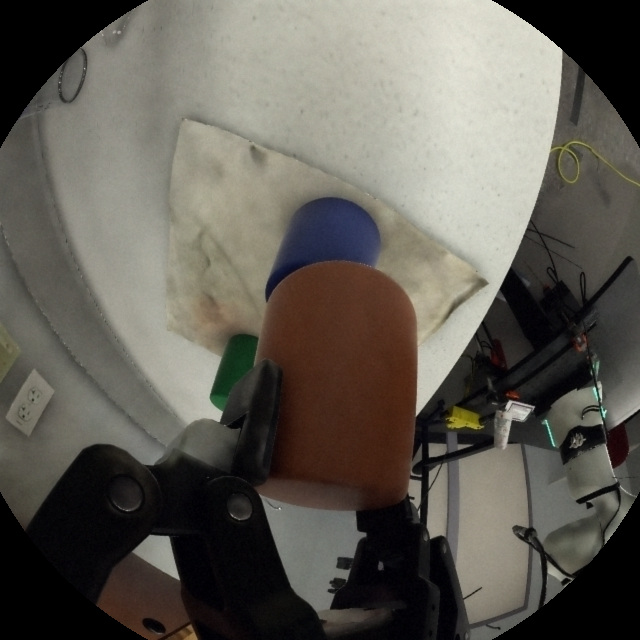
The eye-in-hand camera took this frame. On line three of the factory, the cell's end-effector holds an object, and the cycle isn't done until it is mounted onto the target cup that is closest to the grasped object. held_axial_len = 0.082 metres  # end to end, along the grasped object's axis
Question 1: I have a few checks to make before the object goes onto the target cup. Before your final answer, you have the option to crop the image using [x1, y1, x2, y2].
[180, 210, 530, 560]
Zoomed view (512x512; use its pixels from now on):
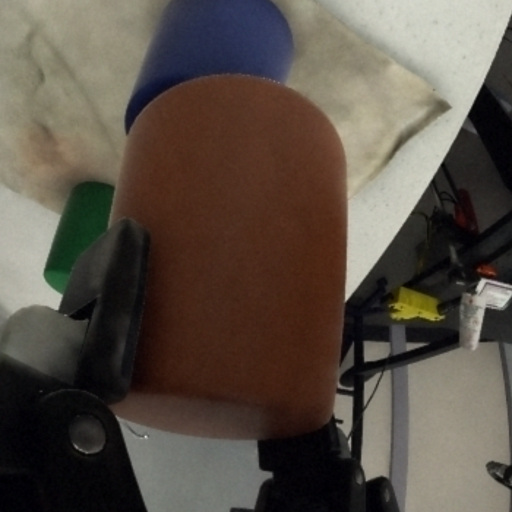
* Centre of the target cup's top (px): (190, 141)
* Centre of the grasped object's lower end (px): (233, 175)
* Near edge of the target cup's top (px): (202, 82)
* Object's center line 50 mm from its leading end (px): (220, 302)
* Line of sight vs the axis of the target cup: 42°
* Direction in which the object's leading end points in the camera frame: [0.12, -0.62, 0.77]
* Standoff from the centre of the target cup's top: 11 mm
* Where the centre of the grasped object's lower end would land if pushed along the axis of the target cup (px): (237, 154)
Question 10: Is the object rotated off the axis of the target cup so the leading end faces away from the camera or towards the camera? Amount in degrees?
Away, 4°
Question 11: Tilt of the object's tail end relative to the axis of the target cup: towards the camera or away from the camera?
Towards
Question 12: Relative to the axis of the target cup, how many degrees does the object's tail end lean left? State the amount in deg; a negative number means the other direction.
-3
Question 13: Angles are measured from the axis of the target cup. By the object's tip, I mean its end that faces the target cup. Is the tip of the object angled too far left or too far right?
Too far left
